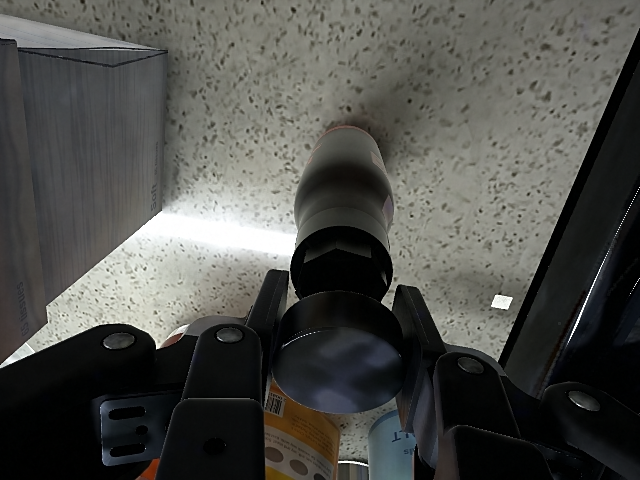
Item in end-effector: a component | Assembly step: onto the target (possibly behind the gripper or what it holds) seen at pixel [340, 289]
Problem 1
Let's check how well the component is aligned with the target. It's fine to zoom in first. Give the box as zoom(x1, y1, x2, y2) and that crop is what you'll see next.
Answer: zoom(240, 170, 490, 420)
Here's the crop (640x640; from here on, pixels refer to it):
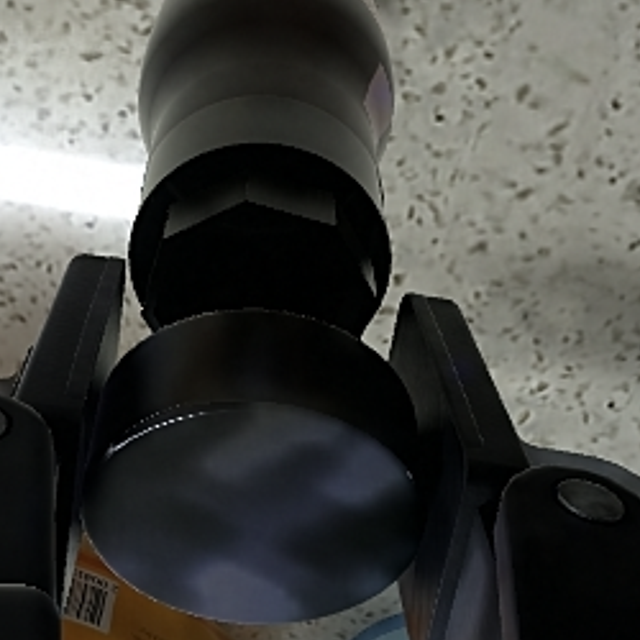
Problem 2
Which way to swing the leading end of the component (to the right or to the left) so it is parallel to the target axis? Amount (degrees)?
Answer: 0°
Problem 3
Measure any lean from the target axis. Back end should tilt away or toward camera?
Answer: toward
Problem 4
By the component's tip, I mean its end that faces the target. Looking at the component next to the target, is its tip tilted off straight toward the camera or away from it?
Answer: Its tip is tilted off toward the camera.
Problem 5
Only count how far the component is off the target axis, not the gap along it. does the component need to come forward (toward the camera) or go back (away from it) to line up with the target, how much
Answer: forward, 4.3 mm
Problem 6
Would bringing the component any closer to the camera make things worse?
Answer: No
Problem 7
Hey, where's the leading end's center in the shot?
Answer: x=255, y=425
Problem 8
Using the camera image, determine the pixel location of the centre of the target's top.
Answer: x=256, y=306
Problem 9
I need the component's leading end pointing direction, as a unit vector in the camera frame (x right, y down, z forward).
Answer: [0.07, -0.55, 0.83]
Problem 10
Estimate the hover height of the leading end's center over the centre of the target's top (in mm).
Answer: 15.9 mm
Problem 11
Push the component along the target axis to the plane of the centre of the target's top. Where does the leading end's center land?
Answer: x=258, y=338
